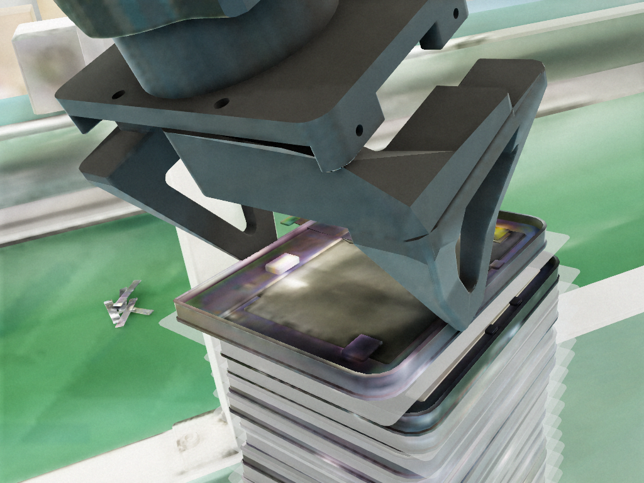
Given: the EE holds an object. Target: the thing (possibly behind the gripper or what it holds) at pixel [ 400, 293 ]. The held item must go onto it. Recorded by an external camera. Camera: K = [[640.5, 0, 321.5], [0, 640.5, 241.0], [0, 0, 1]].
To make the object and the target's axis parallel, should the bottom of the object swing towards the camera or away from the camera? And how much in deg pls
Away, 1°
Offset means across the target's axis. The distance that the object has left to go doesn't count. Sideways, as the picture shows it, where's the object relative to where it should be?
Too far left
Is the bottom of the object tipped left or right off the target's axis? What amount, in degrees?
0°
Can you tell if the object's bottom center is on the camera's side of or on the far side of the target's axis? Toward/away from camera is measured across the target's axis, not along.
Camera's side
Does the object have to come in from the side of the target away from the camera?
No
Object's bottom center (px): (374, 277)
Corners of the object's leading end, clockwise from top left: (155, 323), (367, 196), (571, 235), (389, 429)
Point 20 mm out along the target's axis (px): (397, 249)
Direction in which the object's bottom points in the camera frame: [0.11, 0.90, 0.43]
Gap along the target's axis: 15 mm
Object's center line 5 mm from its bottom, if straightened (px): (373, 265)
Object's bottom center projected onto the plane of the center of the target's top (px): (377, 310)
